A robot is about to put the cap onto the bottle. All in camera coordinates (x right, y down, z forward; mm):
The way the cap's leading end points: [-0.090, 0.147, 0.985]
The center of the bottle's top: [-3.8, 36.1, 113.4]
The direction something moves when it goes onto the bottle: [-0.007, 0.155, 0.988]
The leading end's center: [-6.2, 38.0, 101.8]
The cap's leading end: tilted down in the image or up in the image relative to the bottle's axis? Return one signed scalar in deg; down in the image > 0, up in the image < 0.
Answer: 0
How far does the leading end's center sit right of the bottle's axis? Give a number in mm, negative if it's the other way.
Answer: -2.5
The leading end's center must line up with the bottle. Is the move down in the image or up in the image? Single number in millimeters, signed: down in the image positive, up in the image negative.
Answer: -3.7
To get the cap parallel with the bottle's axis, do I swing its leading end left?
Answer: No
